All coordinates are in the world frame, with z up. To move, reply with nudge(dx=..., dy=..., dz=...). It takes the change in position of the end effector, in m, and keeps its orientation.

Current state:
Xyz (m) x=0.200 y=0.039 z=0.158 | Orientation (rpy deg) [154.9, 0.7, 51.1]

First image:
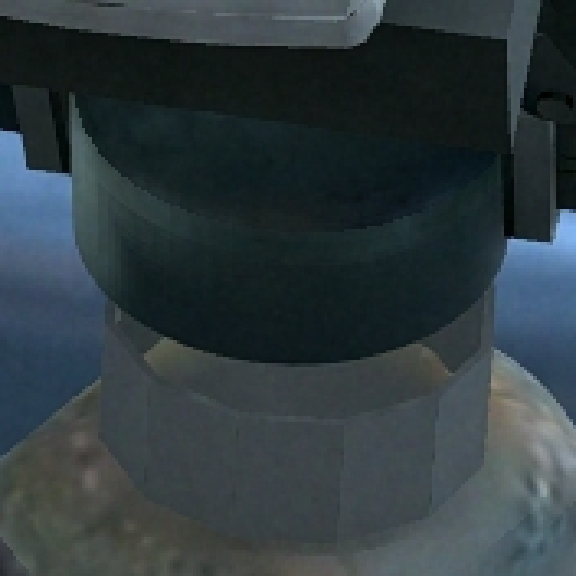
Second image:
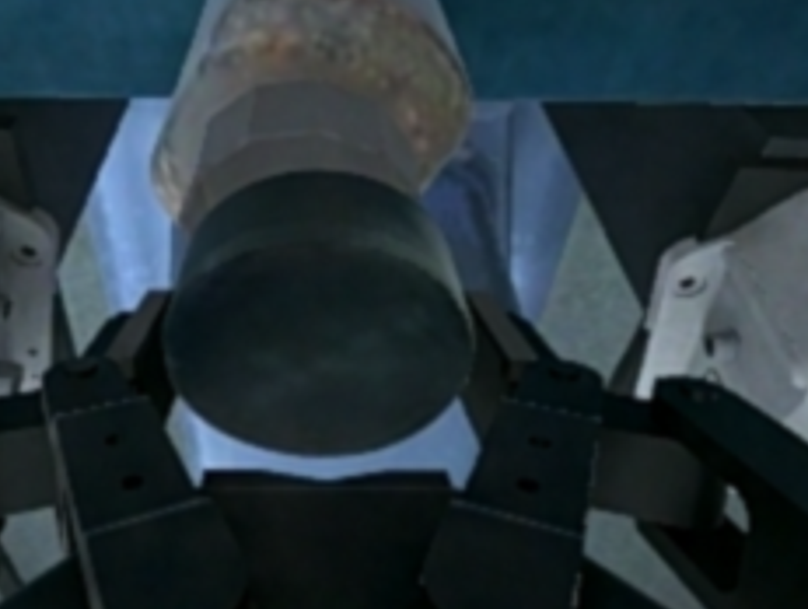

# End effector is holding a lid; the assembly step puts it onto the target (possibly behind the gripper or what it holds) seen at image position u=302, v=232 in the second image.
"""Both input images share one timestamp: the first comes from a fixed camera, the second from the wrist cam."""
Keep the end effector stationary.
nudge(dx=0.000, dy=0.000, dz=0.000)
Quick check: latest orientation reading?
[154.9, 0.7, 51.1]
